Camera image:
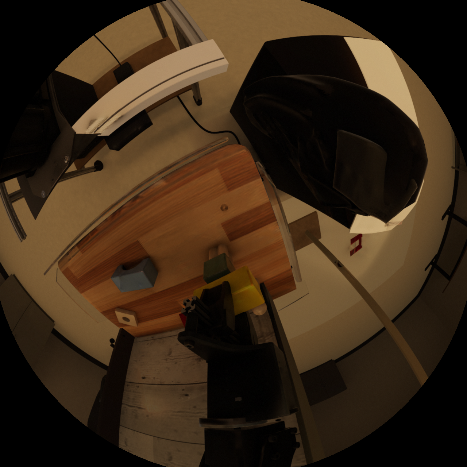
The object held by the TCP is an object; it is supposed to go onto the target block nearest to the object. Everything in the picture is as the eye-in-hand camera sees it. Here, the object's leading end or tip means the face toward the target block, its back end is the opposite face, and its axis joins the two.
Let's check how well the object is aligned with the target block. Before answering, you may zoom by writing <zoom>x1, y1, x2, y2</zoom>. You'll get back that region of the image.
<zoom>180, 240, 280, 340</zoom>
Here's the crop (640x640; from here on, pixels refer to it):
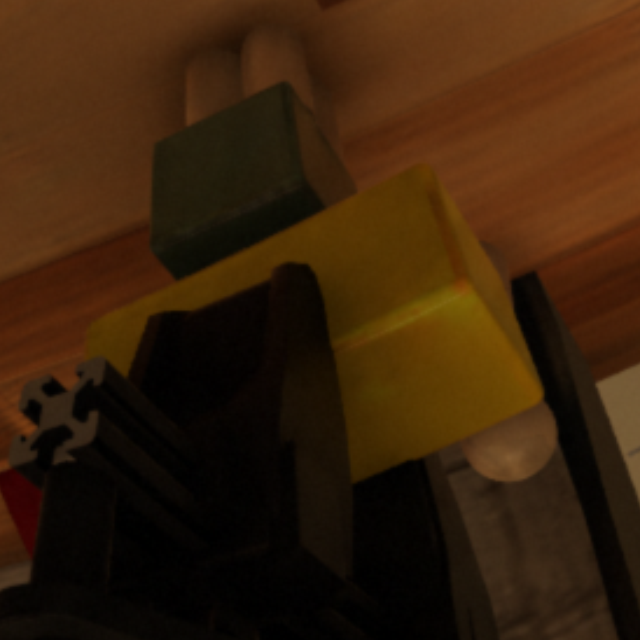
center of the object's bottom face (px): (293, 301)
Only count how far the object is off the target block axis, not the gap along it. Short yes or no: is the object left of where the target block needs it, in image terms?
No
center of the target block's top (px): (266, 272)
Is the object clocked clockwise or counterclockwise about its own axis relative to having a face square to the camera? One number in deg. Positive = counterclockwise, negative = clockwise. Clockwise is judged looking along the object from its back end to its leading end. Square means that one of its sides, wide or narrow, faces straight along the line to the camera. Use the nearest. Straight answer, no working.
23.3
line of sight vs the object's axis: 42.7°
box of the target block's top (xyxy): [144, 177, 383, 353]
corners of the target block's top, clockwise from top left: (144, 248), (304, 177), (383, 292), (234, 353)
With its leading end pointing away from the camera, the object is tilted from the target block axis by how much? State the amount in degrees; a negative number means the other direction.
2.7
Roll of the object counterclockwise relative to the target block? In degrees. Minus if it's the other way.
1.5
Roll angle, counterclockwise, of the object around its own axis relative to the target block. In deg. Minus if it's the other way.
1.5
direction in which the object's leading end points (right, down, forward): [-0.13, -0.41, 0.90]
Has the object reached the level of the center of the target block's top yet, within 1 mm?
no
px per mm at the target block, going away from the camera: 4.4
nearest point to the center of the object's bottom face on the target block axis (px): (270, 304)
